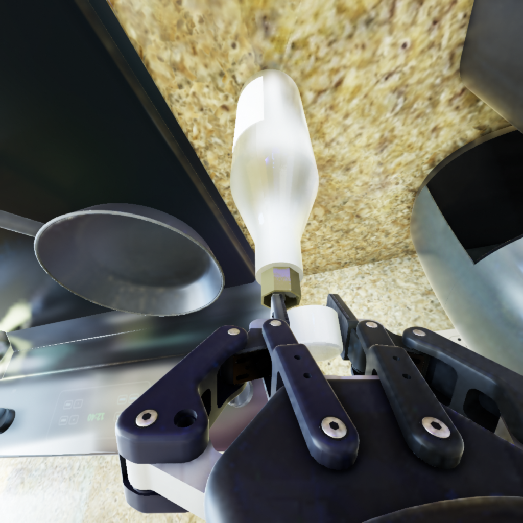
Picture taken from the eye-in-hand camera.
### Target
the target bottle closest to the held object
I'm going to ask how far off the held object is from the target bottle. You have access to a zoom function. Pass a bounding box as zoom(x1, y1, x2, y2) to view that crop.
zoom(250, 240, 400, 390)
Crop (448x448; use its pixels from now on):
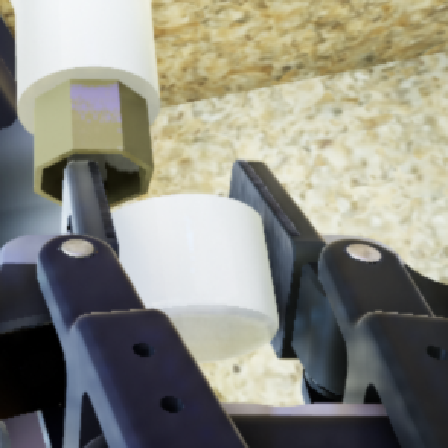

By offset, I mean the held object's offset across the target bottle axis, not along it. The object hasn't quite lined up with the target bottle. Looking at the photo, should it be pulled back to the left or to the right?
It should be pulled back to the left.

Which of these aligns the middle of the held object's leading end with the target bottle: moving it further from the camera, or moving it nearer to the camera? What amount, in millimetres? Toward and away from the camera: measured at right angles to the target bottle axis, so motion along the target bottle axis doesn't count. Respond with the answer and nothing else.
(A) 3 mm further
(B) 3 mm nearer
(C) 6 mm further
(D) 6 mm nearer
A

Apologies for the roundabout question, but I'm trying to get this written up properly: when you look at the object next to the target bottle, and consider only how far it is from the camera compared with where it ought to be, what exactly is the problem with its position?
It's too close to the camera
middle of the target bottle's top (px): (92, 180)
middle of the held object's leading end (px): (177, 232)
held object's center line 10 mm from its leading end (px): (184, 284)
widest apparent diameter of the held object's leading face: 167 px
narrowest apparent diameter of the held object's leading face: 71 px
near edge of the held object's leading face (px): (178, 194)
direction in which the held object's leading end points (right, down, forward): [-0.01, -0.80, 0.61]
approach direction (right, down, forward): [-0.01, -0.79, 0.62]
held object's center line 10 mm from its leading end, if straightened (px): (184, 284)
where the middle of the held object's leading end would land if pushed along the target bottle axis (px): (169, 168)
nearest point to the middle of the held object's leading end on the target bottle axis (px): (96, 244)
